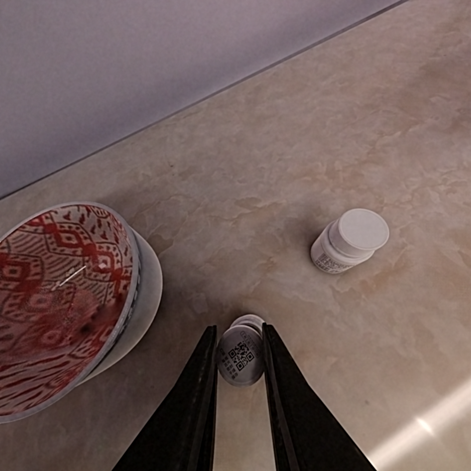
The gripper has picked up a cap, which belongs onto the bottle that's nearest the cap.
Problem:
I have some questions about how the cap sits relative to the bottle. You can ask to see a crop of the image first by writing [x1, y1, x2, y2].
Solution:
[210, 300, 310, 400]
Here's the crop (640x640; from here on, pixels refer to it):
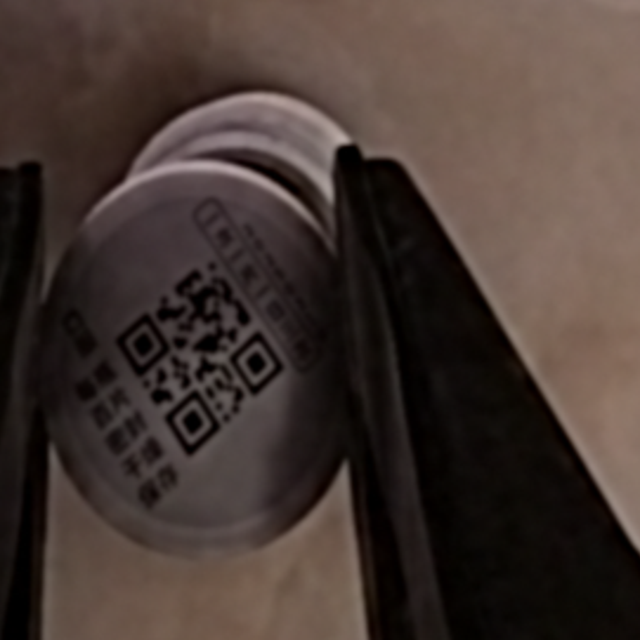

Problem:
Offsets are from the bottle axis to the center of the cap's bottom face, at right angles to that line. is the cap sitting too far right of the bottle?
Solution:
no

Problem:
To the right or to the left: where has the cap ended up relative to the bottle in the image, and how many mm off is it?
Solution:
To the left, 2 mm

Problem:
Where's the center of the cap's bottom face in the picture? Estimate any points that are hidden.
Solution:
(201, 332)

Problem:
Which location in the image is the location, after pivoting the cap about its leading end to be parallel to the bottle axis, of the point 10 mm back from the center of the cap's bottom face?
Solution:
(187, 360)

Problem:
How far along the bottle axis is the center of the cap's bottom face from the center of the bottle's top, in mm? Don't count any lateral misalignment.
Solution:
Can't tell exactly from nearly end-on: about 3 to 16 mm. A side view would help.

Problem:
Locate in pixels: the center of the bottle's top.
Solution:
(235, 279)

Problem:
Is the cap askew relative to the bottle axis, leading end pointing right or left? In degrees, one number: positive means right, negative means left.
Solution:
-5

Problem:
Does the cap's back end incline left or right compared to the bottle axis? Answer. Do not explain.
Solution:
right

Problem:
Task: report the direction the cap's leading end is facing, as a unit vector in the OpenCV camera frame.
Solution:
[0.04, 0.44, 0.90]

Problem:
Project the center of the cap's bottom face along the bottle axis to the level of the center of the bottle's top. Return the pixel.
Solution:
(209, 316)

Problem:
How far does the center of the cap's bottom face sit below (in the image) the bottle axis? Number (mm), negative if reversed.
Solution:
3

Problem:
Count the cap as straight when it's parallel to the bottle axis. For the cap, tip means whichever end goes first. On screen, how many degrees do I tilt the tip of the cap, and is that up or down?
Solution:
4°, up

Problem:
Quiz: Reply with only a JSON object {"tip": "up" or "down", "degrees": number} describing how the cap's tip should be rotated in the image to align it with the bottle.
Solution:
{"tip": "up", "degrees": 4}

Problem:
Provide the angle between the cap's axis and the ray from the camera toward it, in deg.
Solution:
7 degrees
